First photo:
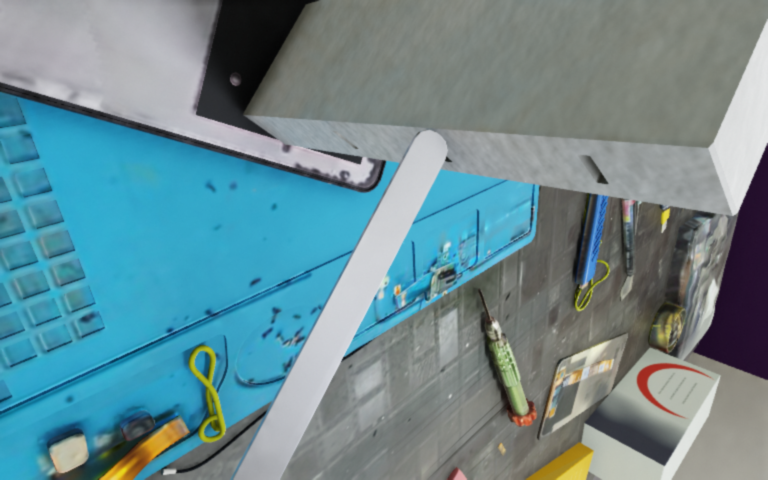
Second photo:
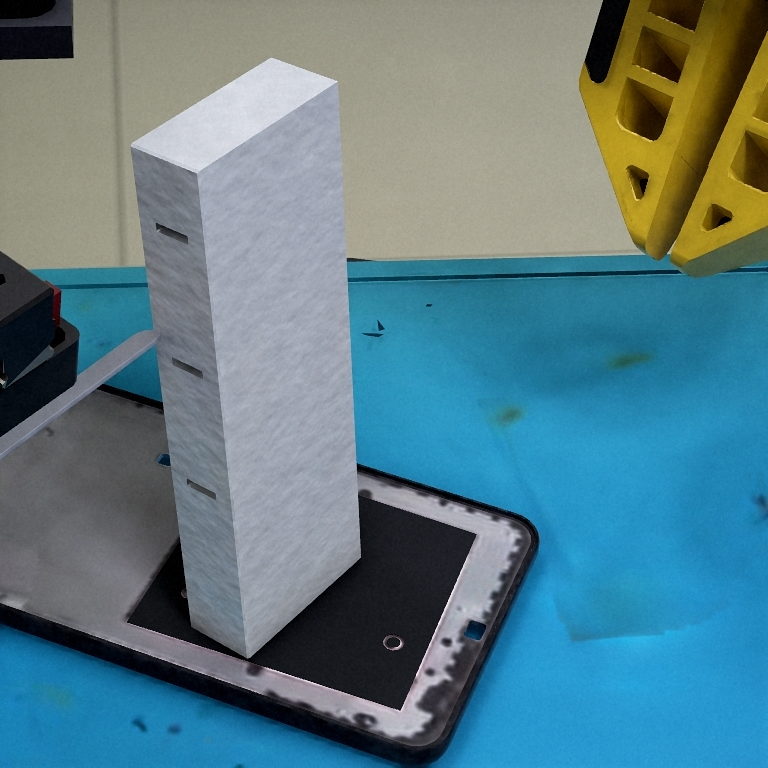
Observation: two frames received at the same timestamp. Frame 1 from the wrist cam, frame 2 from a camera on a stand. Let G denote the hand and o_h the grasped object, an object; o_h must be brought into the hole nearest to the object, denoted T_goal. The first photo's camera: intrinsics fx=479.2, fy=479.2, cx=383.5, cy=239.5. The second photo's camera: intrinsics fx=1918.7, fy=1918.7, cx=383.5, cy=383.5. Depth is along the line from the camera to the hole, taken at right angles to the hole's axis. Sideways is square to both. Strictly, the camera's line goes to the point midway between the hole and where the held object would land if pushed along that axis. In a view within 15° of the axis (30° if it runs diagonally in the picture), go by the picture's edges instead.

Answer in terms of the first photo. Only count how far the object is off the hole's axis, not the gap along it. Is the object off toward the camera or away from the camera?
toward the camera
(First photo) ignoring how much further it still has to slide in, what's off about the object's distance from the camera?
it's too close
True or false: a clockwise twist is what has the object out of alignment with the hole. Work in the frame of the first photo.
False
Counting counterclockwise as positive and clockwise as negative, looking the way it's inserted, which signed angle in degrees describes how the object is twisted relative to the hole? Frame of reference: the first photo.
17°
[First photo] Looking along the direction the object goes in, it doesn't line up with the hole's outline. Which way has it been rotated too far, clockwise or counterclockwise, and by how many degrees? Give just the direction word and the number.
counterclockwise 17
